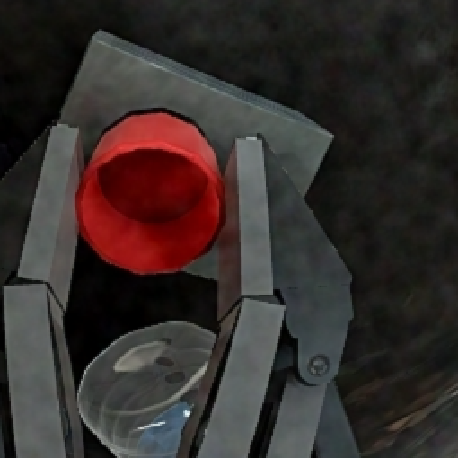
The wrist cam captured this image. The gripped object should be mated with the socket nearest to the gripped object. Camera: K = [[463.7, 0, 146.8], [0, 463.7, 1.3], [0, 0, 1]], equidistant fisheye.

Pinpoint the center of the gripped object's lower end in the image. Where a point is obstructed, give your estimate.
(153, 171)
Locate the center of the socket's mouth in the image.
(153, 167)
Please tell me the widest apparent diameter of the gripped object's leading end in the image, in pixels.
124
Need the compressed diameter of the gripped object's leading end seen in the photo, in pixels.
112
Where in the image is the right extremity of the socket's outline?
(215, 158)
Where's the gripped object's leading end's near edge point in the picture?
(146, 111)
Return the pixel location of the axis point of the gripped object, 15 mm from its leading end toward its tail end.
(152, 190)
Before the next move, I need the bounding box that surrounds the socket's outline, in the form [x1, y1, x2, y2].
[90, 107, 215, 222]
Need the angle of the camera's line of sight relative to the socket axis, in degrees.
21
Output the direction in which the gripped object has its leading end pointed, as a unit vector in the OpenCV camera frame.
[0.04, 0.02, 1.00]
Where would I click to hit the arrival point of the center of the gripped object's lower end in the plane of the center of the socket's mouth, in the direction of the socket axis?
(153, 167)
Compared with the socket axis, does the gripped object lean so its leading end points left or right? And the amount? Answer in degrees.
4° right
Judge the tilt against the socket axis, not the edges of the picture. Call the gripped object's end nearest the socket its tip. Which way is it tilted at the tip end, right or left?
right
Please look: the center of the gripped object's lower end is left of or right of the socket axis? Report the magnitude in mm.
0.0 mm
